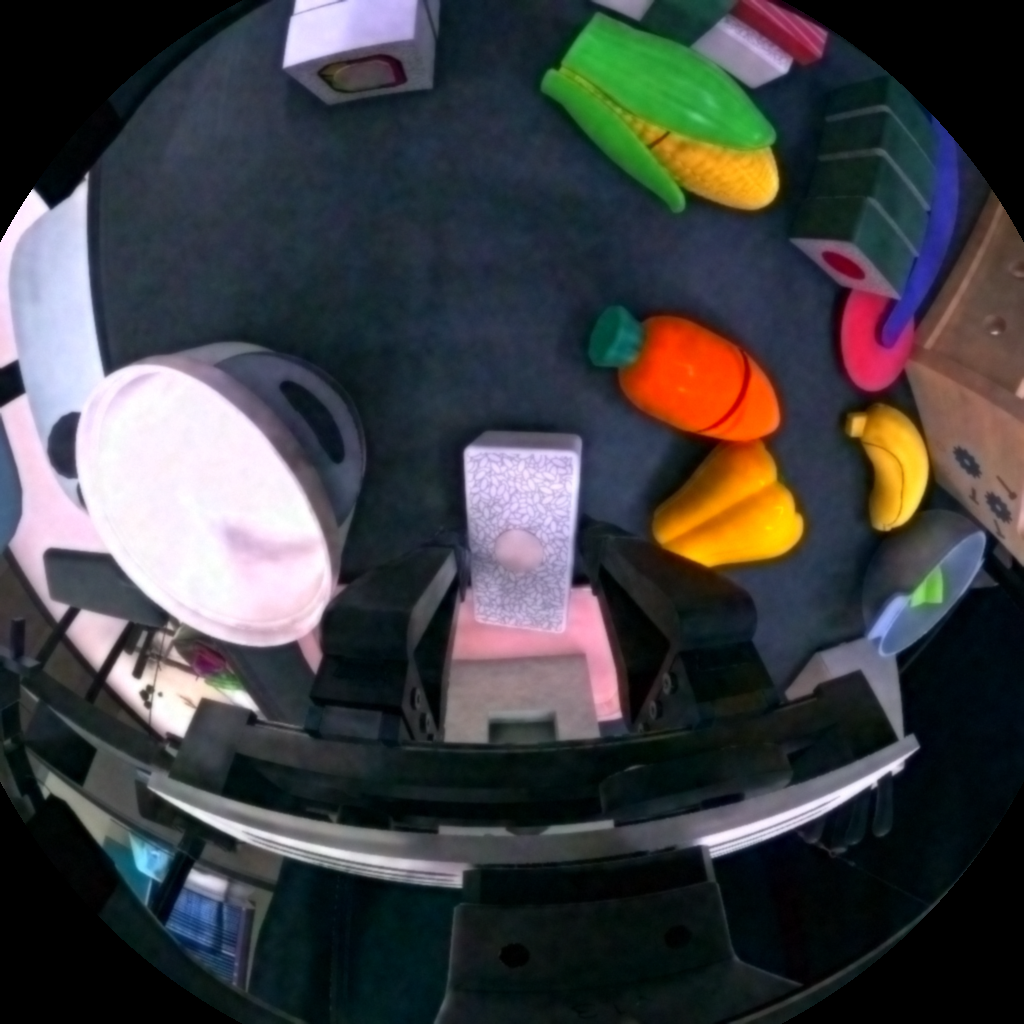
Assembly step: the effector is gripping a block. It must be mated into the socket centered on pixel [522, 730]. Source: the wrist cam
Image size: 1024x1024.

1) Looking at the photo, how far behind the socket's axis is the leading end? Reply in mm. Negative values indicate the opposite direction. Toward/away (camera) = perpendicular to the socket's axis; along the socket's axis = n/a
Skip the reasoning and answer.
19

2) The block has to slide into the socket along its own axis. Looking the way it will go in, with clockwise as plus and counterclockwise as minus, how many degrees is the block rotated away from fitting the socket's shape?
+13.1°

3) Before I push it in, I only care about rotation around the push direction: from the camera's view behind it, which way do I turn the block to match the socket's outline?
Counterclockwise

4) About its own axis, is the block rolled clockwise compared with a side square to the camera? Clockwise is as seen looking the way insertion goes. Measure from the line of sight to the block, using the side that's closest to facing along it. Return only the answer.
yes

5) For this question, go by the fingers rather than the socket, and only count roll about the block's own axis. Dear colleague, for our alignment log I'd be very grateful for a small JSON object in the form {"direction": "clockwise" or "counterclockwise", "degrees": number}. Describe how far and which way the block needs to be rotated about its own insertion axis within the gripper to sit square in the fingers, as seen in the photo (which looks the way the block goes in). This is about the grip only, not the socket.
{"direction": "counterclockwise", "degrees": 12.6}

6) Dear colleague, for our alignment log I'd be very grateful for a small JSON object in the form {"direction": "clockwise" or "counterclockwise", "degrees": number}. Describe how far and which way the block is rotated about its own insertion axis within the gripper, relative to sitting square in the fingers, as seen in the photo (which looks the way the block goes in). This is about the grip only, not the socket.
{"direction": "clockwise", "degrees": 12.6}

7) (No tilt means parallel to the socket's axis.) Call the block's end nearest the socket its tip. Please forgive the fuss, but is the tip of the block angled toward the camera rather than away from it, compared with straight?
Yes

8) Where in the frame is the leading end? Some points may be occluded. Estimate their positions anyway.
[524, 611]

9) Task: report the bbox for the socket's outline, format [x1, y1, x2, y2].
[487, 708, 560, 751]

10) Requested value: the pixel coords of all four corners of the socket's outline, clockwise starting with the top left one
[487, 711], [556, 708], [560, 748], [487, 751]

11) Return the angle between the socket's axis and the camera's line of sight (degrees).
24.1

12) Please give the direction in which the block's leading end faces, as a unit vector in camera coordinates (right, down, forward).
[0.02, 0.91, 0.42]

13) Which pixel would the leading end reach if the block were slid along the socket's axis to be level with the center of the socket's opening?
[522, 700]

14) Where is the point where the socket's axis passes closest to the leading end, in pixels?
[524, 648]
